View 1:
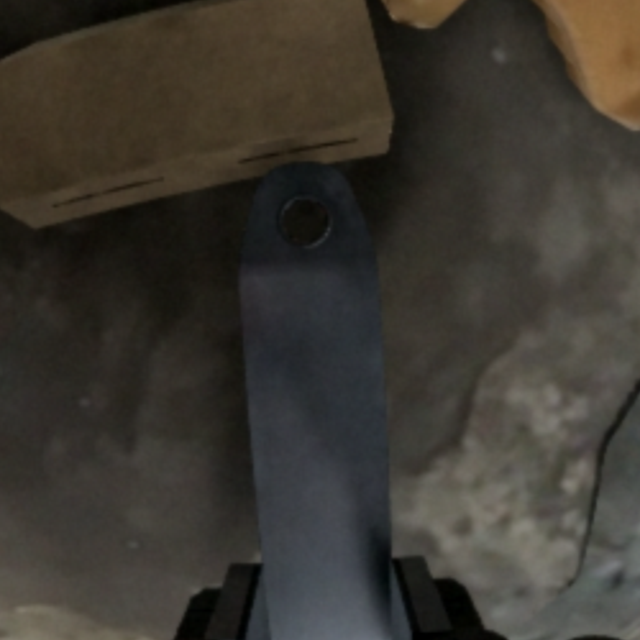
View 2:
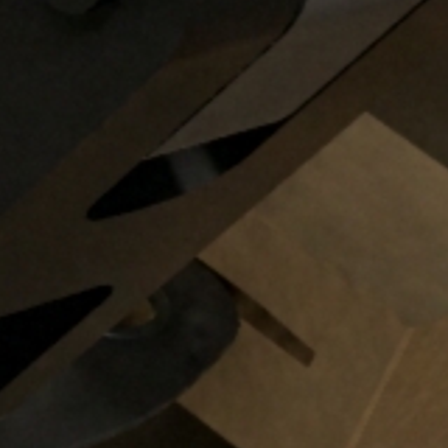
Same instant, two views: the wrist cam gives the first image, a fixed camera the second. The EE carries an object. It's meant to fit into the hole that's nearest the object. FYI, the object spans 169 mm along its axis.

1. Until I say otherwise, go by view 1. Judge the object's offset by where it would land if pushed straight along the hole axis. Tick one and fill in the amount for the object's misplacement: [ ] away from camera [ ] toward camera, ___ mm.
Toward camera, 2.0 mm

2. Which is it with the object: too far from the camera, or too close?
Too close to the camera, 2.0 mm.

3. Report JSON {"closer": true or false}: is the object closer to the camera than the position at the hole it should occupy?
{"closer": true}

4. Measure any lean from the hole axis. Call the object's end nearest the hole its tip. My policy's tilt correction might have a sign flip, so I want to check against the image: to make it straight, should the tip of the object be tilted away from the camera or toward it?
The tip should be tilted away from the camera.

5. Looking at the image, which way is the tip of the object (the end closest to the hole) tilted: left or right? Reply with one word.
right

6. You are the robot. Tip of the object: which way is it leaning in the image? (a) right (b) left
a

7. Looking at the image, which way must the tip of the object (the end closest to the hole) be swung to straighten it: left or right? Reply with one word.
left
